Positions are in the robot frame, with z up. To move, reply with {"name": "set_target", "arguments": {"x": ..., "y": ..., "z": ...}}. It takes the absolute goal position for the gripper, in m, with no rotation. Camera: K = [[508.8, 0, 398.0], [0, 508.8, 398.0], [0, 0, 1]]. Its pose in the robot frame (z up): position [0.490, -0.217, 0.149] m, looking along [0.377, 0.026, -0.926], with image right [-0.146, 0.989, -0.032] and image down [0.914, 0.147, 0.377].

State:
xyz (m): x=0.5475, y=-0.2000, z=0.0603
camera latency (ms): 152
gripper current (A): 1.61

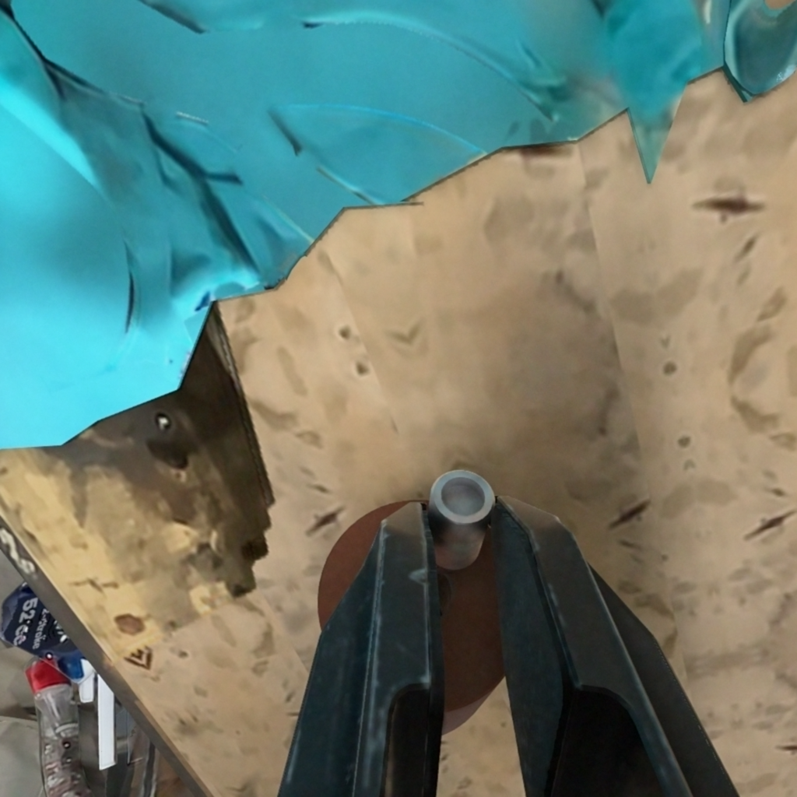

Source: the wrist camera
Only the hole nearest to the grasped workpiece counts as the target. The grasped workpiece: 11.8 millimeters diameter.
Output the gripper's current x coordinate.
0.5475 m
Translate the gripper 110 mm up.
{"name": "set_target", "arguments": {"x": 0.5475, "y": -0.2000, "z": 0.1703}}
